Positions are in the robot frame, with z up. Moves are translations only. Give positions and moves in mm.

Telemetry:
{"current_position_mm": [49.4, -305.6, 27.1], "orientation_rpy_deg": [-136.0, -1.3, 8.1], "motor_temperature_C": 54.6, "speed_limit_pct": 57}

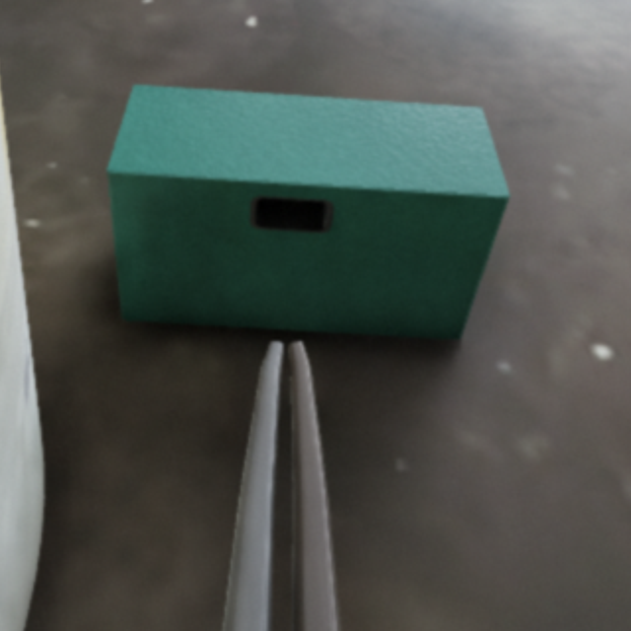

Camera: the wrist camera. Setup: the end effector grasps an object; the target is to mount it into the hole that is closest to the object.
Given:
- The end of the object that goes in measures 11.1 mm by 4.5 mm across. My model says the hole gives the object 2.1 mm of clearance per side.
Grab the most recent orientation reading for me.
[-136.0, -1.3, 8.1]
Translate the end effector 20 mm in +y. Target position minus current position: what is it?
[0.0, 20.0, 0.0]
